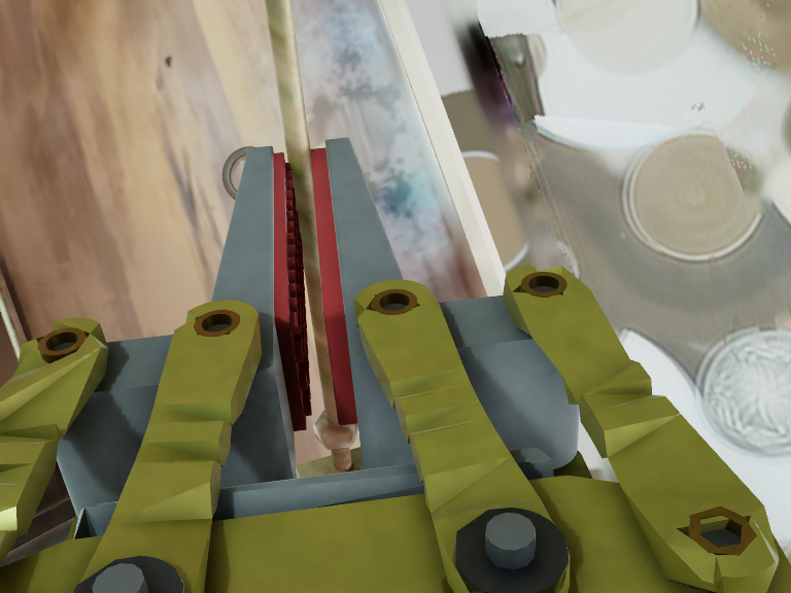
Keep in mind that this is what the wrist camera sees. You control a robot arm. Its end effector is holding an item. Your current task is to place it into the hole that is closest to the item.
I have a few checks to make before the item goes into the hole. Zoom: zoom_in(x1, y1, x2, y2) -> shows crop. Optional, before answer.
zoom_in(210, 320, 410, 520)
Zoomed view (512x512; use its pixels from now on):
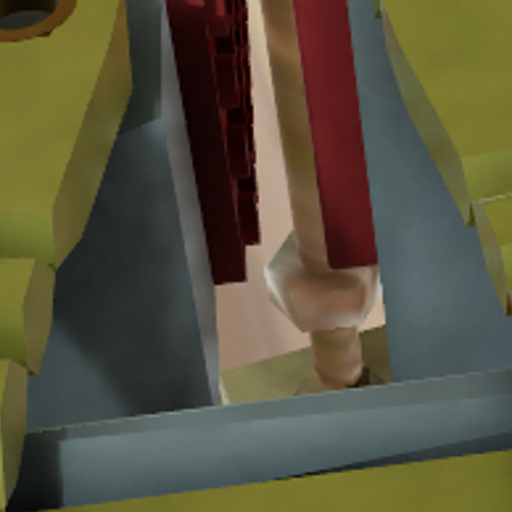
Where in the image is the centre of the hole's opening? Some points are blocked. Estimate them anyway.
(340, 407)
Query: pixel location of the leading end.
(339, 370)
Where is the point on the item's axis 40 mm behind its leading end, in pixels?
(293, 40)
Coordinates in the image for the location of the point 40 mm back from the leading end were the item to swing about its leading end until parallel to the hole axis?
(281, 13)
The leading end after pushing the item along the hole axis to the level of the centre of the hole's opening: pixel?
(341, 382)
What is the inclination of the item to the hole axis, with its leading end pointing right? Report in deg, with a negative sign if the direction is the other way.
-0.8
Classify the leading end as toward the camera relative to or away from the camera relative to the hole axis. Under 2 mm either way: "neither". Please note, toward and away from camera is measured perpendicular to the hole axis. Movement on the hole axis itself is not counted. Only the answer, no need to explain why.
Away
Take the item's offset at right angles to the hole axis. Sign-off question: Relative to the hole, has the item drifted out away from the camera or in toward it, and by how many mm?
Out away from the camera, 3.4 mm
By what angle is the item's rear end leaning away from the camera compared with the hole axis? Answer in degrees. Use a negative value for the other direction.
-5.9
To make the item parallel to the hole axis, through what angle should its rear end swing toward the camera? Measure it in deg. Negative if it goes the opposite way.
-5.9
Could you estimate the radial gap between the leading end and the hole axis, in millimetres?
3.4 mm
